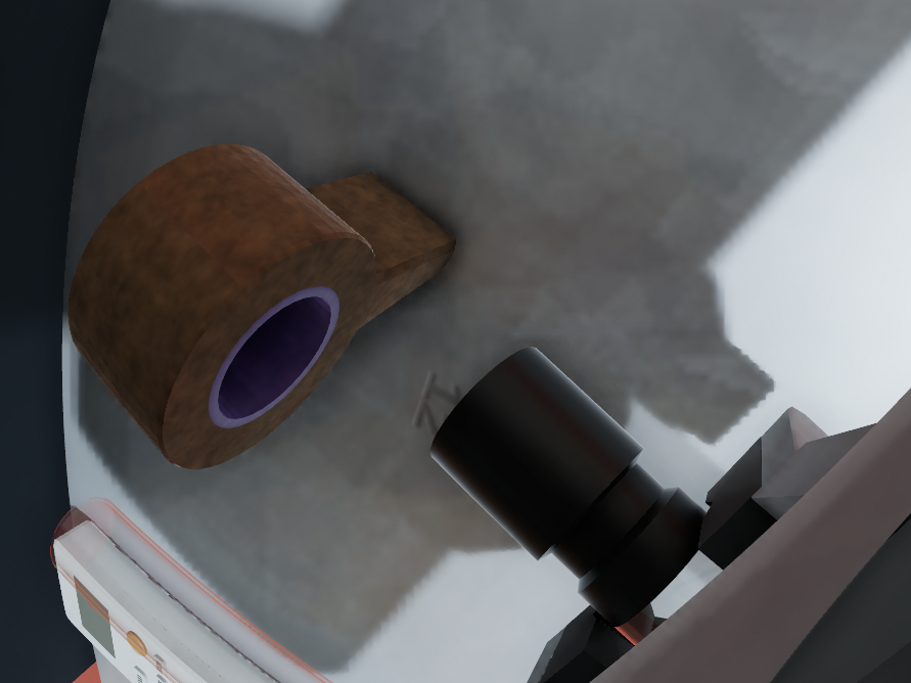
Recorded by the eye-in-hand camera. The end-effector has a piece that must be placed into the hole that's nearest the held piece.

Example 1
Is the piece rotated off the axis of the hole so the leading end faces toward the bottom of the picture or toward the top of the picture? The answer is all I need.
up
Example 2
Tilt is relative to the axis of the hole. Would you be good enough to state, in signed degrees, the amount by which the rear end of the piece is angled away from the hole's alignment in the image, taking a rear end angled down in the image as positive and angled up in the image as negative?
+4°
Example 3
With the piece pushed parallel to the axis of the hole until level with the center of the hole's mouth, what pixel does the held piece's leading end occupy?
(350, 287)
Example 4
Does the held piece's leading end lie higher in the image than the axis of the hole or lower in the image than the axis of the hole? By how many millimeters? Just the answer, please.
13.2 mm higher
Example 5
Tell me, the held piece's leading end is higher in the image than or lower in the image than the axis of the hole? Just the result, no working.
higher
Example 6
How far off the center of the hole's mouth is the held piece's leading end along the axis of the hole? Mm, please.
23.6 mm
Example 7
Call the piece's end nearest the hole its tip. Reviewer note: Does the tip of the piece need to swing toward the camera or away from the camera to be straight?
The tip needs to swing 6° toward the camera.
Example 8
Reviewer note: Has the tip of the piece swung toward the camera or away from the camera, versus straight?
The tip has swung 6° away from the camera.
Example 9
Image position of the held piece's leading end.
(485, 403)
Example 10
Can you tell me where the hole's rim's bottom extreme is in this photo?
(228, 418)
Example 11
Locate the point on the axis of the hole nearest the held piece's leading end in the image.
(411, 484)
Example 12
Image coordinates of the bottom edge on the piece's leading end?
(432, 457)
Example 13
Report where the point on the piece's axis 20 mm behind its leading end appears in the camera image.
(603, 516)
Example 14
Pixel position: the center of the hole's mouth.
(276, 359)
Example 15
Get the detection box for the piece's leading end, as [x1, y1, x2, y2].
[430, 347, 537, 457]
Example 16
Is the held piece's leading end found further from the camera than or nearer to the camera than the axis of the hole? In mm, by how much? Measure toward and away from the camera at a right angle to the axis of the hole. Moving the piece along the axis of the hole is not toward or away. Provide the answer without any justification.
2.6 mm further
